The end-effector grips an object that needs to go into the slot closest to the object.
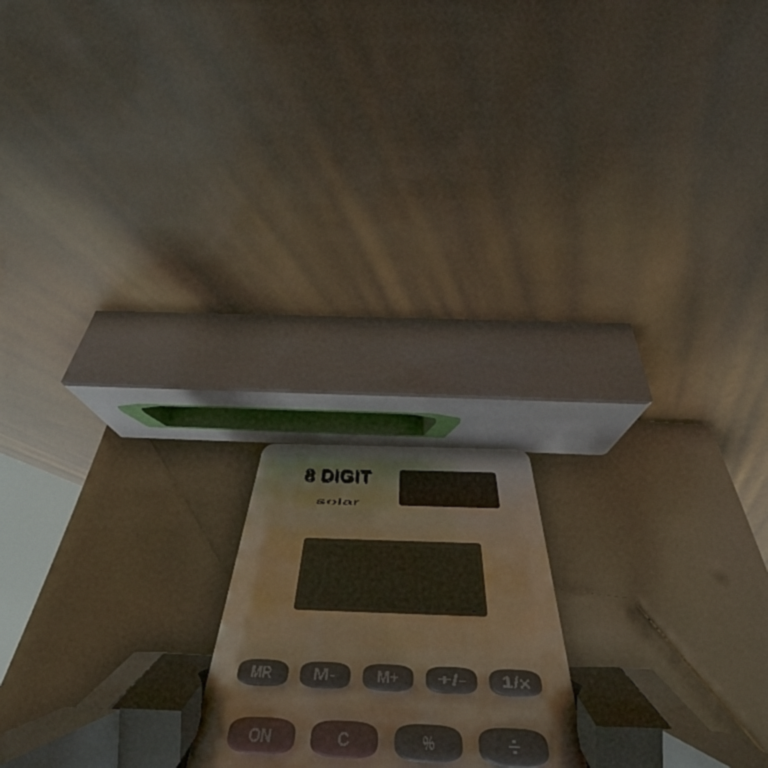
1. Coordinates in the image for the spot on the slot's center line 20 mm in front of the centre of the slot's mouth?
[271, 522]
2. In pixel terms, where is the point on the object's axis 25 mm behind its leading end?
[391, 570]
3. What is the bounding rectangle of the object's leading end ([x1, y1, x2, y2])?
[267, 441, 527, 459]
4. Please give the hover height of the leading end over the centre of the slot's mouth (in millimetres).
0.9
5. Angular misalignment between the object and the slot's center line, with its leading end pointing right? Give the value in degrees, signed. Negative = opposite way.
0
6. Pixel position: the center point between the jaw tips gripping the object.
[388, 698]
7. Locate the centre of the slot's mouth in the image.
[289, 420]
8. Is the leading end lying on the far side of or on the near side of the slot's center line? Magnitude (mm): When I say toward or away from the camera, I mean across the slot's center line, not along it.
7.0 mm to the far side
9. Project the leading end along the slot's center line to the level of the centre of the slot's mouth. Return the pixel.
[394, 446]
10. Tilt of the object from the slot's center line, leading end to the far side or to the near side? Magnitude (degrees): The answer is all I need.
8° to the far side
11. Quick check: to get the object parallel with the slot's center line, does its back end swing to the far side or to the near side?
far side
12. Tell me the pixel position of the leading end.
[394, 450]
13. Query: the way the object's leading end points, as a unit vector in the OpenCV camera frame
[0.04, -0.76, 0.65]
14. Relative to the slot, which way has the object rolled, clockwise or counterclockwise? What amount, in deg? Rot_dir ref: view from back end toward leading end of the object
0°
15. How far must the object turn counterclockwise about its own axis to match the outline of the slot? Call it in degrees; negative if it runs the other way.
0
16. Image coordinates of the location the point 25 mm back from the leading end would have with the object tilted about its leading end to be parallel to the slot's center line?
[389, 575]
